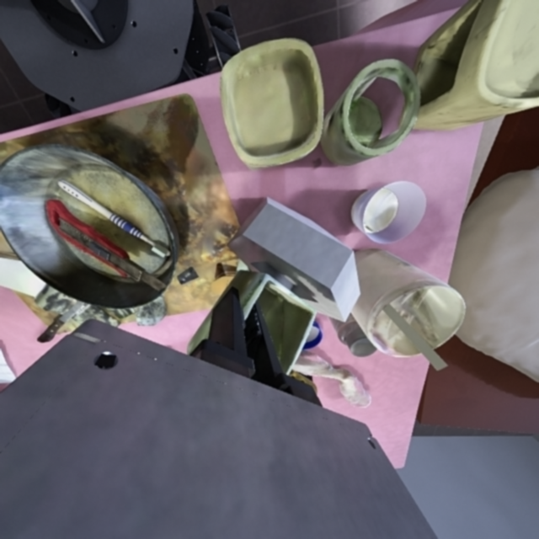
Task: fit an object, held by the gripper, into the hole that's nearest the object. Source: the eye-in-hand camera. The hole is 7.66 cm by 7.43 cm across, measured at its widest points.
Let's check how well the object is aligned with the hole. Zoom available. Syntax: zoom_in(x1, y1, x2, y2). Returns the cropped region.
zoom_in(200, 180, 390, 370)
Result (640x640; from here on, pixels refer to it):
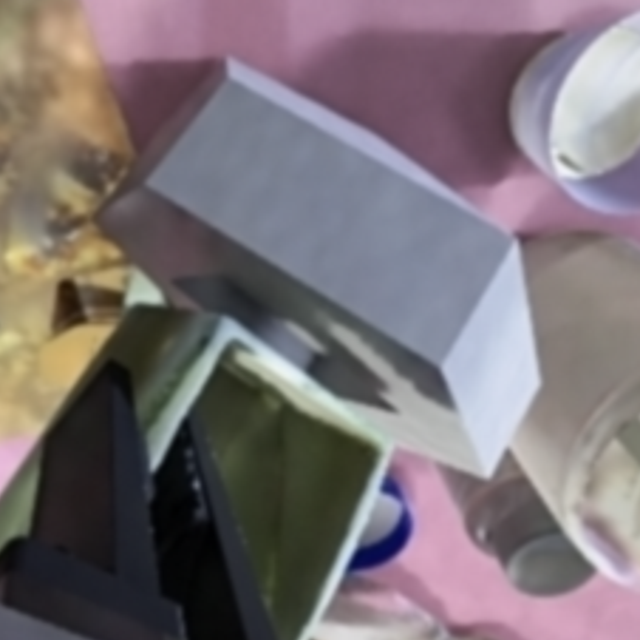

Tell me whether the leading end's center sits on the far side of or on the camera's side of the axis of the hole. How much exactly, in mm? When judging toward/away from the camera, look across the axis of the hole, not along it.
Hard to tell from this view: somewhere between 35 mm to the camera's side and 14 mm to the camera's side. I'd look again from closer, or from another side.

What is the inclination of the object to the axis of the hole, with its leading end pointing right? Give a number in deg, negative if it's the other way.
-4

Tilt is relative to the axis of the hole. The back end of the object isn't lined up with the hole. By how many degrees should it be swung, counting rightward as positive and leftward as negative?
-4°

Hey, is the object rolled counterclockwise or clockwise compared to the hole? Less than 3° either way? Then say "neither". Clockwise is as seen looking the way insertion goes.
clockwise

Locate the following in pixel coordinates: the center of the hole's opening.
(273, 341)

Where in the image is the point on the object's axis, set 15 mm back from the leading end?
(232, 407)

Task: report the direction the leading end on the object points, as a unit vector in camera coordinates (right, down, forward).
[0.51, -0.83, 0.22]

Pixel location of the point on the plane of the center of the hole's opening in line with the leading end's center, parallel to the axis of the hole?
(283, 324)
